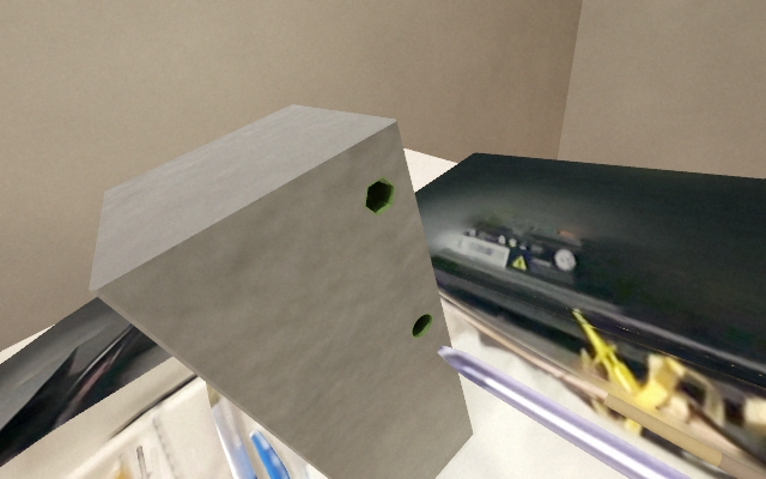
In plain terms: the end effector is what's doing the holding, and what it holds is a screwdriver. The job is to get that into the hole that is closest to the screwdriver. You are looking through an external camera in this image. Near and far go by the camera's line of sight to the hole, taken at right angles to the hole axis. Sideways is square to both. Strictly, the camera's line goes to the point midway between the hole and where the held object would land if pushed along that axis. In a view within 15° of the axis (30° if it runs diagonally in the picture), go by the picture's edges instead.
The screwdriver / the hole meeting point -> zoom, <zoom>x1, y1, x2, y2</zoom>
<zoom>360, 290, 530, 460</zoom>
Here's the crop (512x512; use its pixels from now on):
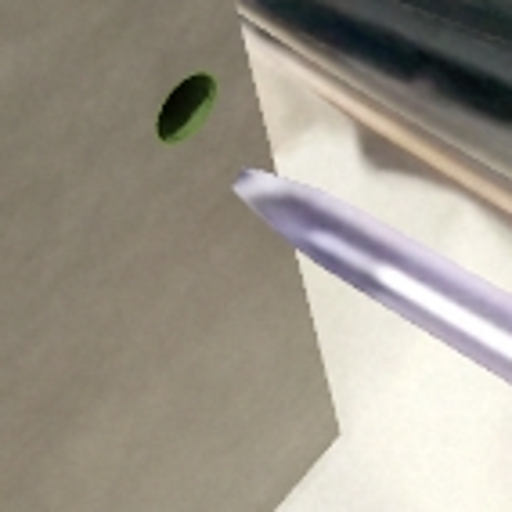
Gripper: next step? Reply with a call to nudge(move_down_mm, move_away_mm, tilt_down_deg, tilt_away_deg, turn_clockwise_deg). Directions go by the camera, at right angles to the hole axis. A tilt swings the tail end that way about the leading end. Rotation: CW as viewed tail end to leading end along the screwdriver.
nudge(-1.6, -4.3, 10, -11, 0)
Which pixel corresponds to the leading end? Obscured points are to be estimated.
(240, 178)
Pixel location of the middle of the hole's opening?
(186, 108)
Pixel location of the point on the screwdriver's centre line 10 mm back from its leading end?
(354, 245)
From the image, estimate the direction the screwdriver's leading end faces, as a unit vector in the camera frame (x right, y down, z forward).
[-0.77, -0.32, 0.55]
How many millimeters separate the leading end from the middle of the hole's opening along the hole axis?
5.3 mm
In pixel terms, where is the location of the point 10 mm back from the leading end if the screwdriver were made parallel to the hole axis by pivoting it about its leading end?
(337, 261)
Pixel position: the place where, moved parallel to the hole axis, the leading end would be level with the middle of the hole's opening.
(195, 140)
